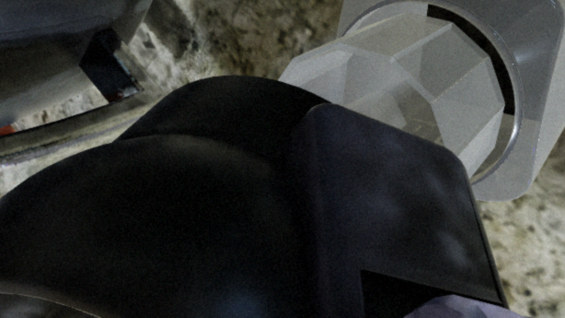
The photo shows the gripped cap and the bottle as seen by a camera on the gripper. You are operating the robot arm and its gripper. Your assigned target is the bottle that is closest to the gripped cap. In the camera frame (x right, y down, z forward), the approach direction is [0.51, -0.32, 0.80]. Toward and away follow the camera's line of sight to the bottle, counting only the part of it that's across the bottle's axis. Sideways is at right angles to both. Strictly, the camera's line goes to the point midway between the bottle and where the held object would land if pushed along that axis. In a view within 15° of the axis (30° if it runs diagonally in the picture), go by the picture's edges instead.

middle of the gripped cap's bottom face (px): (271, 215)
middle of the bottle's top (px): (351, 149)
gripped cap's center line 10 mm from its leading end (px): (242, 260)
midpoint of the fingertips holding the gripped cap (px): (276, 241)
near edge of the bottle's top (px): (428, 90)
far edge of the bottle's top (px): (289, 197)
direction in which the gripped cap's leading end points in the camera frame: [0.34, -0.49, 0.80]
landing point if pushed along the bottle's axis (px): (361, 145)
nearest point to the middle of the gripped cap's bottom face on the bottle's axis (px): (260, 218)
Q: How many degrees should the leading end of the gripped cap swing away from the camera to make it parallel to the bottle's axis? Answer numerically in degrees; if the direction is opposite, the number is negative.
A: -1
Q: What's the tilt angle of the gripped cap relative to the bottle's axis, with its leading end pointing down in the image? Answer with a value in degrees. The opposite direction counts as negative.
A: -14
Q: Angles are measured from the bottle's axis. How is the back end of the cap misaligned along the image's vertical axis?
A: Tilted down
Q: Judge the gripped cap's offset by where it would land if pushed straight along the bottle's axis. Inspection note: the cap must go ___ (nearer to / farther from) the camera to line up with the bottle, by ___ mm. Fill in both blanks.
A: Farther from, 2.5 mm
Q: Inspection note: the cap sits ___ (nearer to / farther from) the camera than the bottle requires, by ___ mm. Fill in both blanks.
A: Nearer to, 2.5 mm
